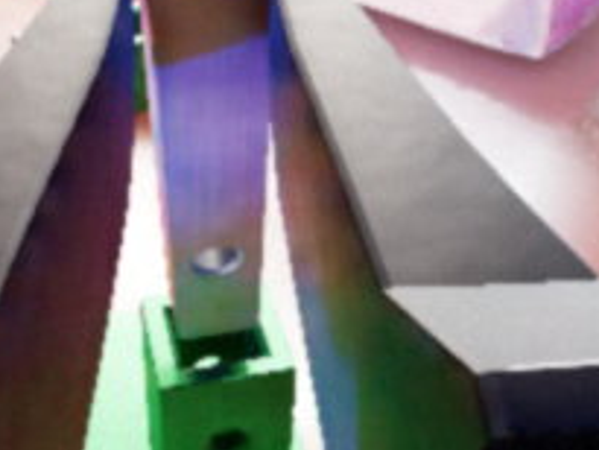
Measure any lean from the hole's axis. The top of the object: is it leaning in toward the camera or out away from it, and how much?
In toward the camera, 19 degrees

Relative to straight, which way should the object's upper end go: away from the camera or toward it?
Its upper end should go away from the camera.
